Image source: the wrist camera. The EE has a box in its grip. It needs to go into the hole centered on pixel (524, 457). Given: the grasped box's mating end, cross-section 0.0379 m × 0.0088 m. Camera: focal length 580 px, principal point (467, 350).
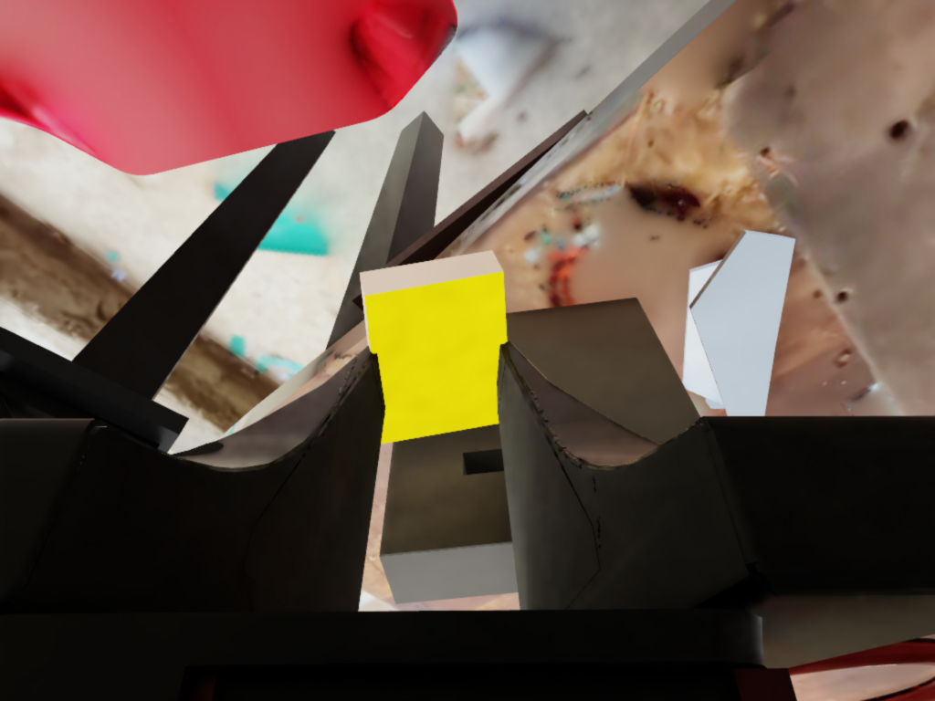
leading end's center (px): (444, 420)
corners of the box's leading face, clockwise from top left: (376, 420), (502, 399), (511, 421), (380, 444)
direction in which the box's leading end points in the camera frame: [-0.05, 0.74, 0.67]
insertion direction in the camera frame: [0.13, 0.82, 0.56]

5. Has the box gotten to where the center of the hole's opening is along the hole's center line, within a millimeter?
no
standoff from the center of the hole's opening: 21.1 mm
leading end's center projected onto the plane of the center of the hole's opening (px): (454, 472)

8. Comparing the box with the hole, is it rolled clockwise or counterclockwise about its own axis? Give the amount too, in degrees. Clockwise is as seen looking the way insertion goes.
counterclockwise, 13.3°

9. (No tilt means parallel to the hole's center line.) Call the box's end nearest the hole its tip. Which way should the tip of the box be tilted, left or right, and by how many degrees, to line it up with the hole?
Right, 9.4 degrees

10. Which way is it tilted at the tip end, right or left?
left

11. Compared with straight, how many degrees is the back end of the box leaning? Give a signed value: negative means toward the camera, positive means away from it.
-8.7°

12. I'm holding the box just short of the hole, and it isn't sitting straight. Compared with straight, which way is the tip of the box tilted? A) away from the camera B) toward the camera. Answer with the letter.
A

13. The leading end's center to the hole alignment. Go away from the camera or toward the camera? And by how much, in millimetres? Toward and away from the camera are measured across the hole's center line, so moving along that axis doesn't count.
away, 1.8 mm

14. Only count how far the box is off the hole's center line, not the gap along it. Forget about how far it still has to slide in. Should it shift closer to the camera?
No

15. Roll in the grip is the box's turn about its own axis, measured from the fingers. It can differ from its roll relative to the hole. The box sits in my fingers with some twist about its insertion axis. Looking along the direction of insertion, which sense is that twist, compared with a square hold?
Counterclockwise
